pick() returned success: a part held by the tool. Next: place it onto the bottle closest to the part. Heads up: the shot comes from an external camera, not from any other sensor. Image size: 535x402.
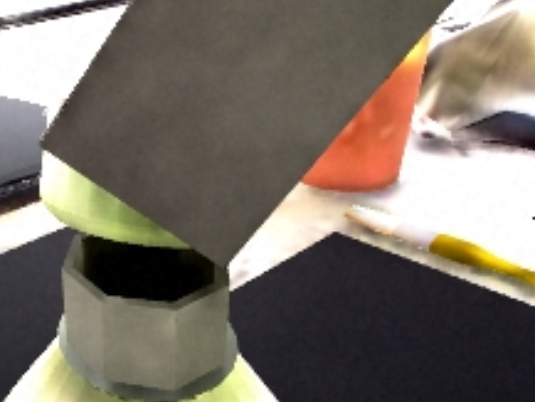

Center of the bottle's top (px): (145, 258)
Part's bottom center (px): (139, 216)
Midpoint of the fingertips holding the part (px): (127, 161)
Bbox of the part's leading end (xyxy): [41, 191, 245, 250]
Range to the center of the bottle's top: 8.1 cm
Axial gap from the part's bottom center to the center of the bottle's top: 5.2 mm
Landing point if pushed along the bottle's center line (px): (139, 247)
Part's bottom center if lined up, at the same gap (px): (145, 226)
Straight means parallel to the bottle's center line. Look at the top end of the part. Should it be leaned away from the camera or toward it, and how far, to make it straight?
Toward the camera, 13 degrees
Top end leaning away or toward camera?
away
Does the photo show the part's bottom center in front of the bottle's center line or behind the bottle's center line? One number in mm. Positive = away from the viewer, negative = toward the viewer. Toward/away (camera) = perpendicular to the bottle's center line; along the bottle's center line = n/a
2.8
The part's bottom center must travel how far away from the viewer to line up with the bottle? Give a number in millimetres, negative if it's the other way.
-2.8
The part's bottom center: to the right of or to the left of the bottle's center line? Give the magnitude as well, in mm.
0.9 mm left
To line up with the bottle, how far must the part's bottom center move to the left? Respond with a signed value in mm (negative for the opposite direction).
-0.9
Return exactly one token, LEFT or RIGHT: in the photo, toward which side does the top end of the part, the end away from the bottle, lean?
RIGHT
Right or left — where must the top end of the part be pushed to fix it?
It must be pushed to the left.
